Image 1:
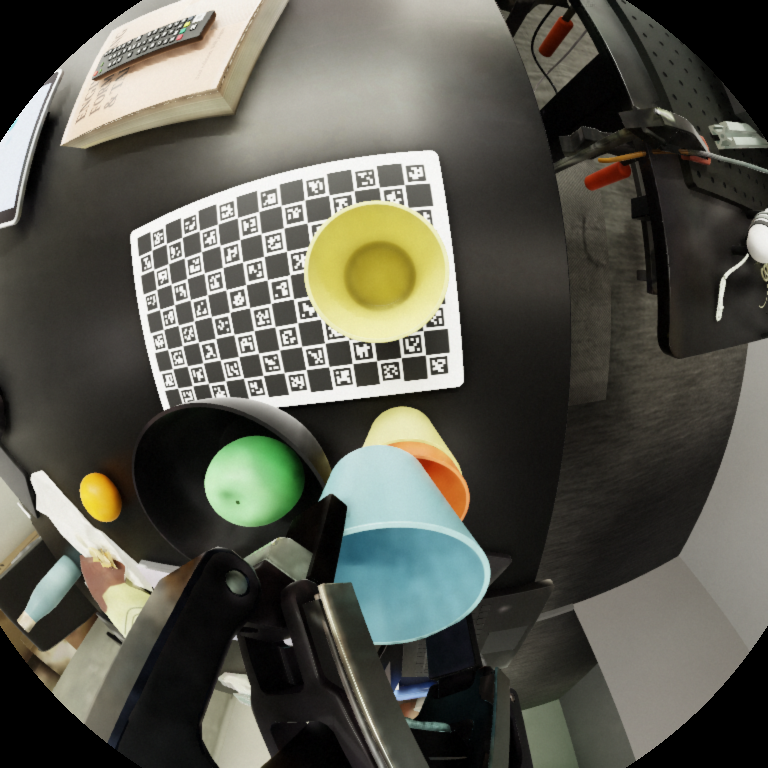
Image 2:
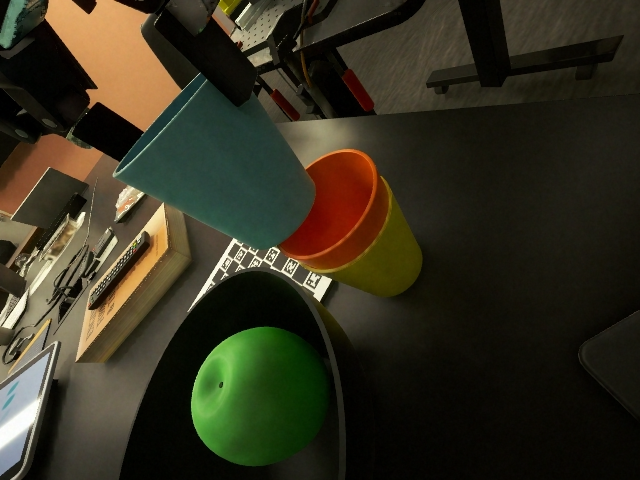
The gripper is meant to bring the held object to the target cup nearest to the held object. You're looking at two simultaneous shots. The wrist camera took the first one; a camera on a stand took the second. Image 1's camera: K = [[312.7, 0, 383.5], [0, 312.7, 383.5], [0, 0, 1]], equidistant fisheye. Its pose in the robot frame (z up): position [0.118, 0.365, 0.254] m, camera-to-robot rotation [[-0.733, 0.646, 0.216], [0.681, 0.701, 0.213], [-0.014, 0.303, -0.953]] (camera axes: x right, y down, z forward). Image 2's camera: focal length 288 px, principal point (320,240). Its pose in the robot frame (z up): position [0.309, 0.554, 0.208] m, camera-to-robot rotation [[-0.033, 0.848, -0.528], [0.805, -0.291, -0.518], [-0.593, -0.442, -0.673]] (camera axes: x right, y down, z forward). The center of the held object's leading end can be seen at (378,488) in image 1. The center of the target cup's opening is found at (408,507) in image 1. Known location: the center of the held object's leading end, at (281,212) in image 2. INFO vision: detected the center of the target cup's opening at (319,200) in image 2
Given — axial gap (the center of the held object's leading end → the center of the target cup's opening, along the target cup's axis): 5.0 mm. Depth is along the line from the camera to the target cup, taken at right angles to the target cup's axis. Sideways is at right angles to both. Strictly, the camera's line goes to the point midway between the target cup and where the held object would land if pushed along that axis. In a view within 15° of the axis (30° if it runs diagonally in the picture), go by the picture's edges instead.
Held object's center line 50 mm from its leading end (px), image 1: (383,546)
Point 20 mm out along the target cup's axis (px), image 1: (410,528)
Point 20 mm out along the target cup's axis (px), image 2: (298,181)
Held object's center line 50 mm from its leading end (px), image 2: (219,158)
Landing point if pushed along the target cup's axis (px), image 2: (286,216)
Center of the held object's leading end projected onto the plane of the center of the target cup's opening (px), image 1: (378,483)
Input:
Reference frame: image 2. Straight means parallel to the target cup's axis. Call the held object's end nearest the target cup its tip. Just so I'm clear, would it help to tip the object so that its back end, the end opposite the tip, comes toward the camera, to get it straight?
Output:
Yes
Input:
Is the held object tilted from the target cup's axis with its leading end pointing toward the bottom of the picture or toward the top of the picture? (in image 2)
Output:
Down
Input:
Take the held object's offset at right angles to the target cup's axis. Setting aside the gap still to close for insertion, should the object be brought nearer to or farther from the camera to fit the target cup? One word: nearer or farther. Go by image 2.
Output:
nearer
